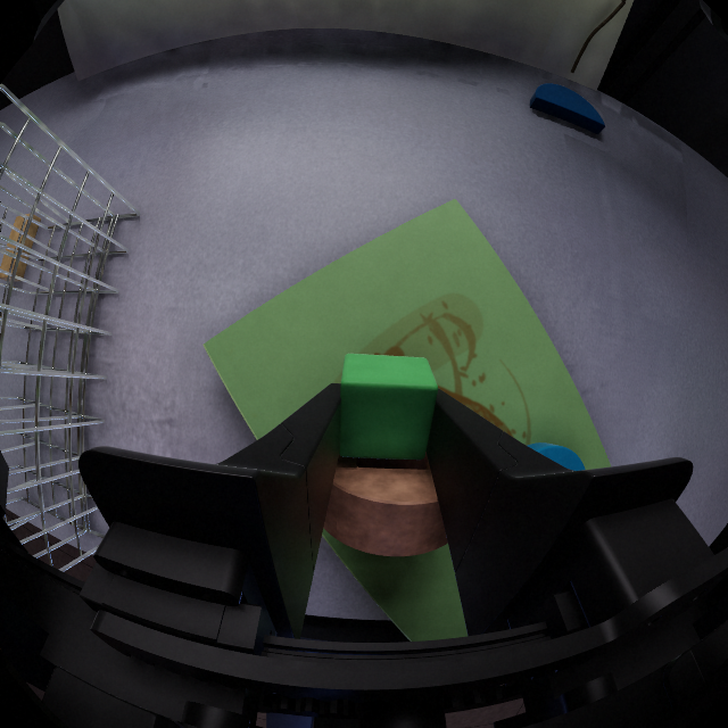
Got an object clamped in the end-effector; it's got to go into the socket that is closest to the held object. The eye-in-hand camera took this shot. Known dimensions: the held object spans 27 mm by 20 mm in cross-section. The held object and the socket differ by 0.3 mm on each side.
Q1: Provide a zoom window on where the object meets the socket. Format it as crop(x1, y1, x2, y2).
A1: crop(280, 310, 500, 530)
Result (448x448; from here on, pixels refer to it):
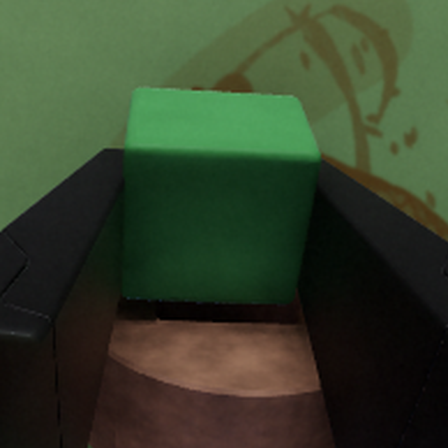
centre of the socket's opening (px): (236, 292)
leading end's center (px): (205, 265)
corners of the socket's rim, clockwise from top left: (156, 261), (304, 267), (327, 324), (155, 319)
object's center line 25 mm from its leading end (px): (219, 129)
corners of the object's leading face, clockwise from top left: (126, 227), (278, 233), (294, 307), (119, 301)
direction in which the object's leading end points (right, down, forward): [-0.06, 0.91, 0.42]
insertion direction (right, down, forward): [-0.06, 0.97, 0.24]
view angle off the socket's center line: 62°
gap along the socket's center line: 6.2 mm
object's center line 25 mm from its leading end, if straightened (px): (217, 117)
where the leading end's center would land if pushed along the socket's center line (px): (202, 298)

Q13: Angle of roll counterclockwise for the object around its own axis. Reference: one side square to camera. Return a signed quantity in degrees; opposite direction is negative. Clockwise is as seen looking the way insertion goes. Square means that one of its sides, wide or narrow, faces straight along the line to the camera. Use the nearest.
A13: 6

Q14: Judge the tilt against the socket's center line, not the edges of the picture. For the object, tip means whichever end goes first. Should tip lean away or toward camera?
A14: toward

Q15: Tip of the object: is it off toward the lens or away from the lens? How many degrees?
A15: Away from the lens, 11°

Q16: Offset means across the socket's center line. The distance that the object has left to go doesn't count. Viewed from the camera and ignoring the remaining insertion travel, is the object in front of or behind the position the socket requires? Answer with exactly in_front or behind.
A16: in_front

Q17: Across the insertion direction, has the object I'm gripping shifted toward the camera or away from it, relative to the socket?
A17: It has shifted toward the camera.

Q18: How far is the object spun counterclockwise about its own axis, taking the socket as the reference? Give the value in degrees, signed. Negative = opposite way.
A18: 0
